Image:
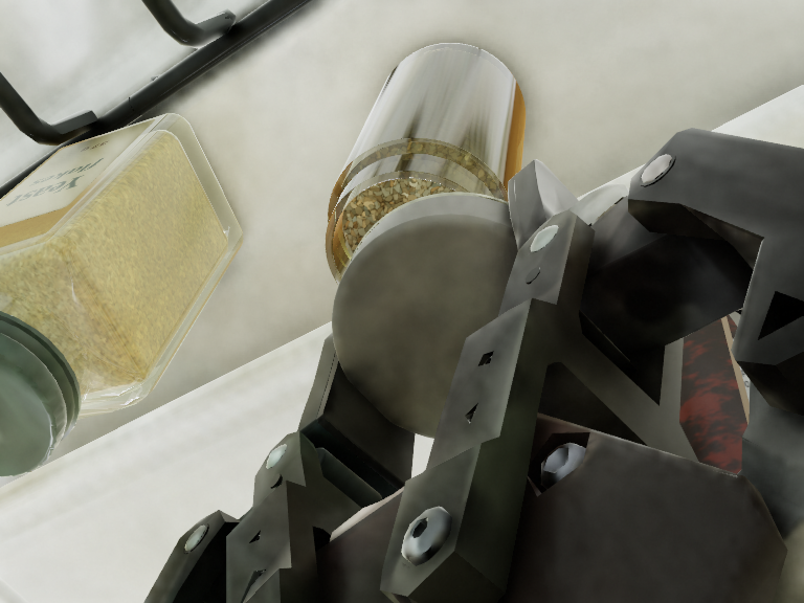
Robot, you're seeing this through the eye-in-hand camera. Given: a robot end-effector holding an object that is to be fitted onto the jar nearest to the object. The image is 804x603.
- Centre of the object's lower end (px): x=460, y=305
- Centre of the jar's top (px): x=412, y=254
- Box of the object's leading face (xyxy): [344, 191, 580, 408]
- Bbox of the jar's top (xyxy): [325, 171, 502, 329]
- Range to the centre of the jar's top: 20.0 cm
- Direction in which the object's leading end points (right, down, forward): [0.15, -0.39, 0.91]
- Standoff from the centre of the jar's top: 25.4 mm
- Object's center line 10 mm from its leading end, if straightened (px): x=455, y=335
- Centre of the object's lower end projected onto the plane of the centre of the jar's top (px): x=471, y=242
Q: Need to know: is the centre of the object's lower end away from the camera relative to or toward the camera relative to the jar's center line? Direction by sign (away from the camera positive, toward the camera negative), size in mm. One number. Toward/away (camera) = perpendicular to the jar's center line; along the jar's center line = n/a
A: -6.1
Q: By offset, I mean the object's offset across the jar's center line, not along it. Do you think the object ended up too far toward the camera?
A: Yes
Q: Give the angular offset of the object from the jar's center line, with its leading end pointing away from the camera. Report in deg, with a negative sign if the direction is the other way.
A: 9
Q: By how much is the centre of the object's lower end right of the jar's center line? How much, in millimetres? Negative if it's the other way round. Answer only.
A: 11.8
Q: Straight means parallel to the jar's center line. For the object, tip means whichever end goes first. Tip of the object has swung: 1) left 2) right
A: 2
